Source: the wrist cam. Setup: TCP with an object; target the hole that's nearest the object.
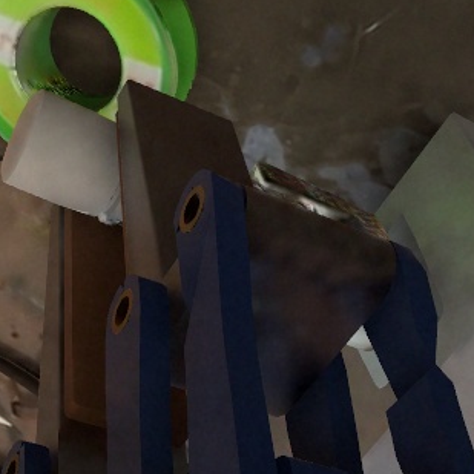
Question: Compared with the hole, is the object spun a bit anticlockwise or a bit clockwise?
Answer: anticlockwise
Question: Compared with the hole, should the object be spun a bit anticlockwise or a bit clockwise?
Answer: clockwise
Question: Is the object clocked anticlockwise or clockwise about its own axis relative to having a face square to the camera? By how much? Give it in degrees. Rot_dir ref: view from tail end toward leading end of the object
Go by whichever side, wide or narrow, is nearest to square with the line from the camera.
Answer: 20° clockwise
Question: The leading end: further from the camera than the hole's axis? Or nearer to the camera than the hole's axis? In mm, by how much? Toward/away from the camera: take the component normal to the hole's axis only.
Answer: 4.1 mm further
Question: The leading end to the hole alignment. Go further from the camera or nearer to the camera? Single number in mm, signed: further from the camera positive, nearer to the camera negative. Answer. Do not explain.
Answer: -4.1
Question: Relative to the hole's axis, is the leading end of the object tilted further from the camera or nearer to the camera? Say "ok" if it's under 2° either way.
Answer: Nearer
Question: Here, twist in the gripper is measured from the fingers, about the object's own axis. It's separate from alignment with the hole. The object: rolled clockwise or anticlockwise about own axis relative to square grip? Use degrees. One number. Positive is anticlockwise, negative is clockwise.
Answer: 13
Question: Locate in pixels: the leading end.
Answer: [378, 285]
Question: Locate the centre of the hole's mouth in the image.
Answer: [388, 302]
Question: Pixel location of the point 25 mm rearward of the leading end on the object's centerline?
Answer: [268, 239]
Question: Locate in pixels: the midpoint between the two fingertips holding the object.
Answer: [141, 175]
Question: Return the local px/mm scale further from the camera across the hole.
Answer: 2.9
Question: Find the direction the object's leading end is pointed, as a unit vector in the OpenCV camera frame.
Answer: [0.87, 0.38, 0.32]
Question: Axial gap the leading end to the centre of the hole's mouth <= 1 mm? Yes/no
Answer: Yes
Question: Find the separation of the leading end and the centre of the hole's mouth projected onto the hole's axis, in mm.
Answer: 0.9
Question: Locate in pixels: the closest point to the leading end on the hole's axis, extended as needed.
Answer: [384, 300]
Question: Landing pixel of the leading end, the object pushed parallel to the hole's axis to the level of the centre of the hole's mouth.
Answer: [382, 287]
